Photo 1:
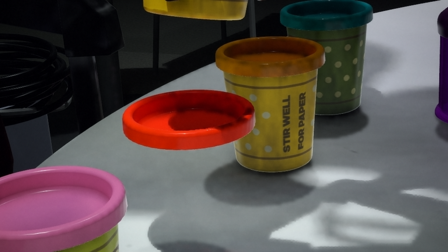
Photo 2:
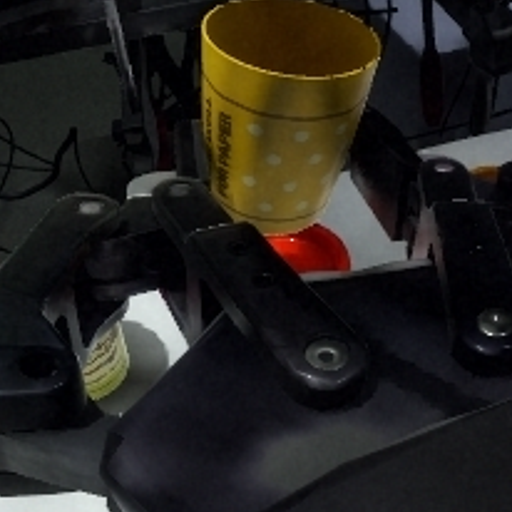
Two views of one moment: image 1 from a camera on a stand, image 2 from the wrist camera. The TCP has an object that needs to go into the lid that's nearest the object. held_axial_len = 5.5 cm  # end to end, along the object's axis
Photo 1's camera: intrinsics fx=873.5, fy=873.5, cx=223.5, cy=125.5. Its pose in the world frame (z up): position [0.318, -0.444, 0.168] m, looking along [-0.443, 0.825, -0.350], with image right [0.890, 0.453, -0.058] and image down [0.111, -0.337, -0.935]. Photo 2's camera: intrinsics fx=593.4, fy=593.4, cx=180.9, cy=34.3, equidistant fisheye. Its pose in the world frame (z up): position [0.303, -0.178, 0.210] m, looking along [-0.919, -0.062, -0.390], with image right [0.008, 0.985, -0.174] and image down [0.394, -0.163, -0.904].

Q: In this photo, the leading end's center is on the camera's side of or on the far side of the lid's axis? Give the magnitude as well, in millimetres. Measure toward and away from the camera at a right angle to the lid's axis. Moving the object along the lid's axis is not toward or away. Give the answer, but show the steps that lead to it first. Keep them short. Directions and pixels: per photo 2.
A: Photo 2: leading end at (266, 195), lid at (277, 265)
Photo 1: leading end at (193, 15), lid at (188, 110)
Let g be the gap along the axis, d the offset away from photo 2's camera, and s the offset to the right in photo 2
s ≈ -1.0 mm
In photo 2 it looks 21.7 mm out along the axis: 0.69 g + 0.72 d = 21.7
In photo 1 it looks 4.5 mm across the axis (right is positive): -0.83 d + 0.55 s = 4.5
Solving: g = 37.8 mm, d = -6.1 mm
Answer: 6.1 mm to the camera's side
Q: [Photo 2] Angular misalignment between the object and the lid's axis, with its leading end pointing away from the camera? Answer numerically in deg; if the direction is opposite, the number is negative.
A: 3
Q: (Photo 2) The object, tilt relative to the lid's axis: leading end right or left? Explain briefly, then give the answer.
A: Leading end at (266, 195)
50 mm back along its center line: (290, 50)
If it were straight, that would be at (246, 47)
The difference has a component of 43.3 px right
At about 3.83 px/mm, that's 43.3 / 3.83 = 11.3 mm
Its back end leans asin(11.3 / 50) = 13° that way, so its leading end points left
Answer: left
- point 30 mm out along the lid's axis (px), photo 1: (182, 34)
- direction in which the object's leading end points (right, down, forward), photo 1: [-0.10, 0.98, 0.18]
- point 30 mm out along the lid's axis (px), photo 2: (270, 201)
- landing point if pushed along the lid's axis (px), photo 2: (276, 277)
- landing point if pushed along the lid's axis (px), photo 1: (200, 112)
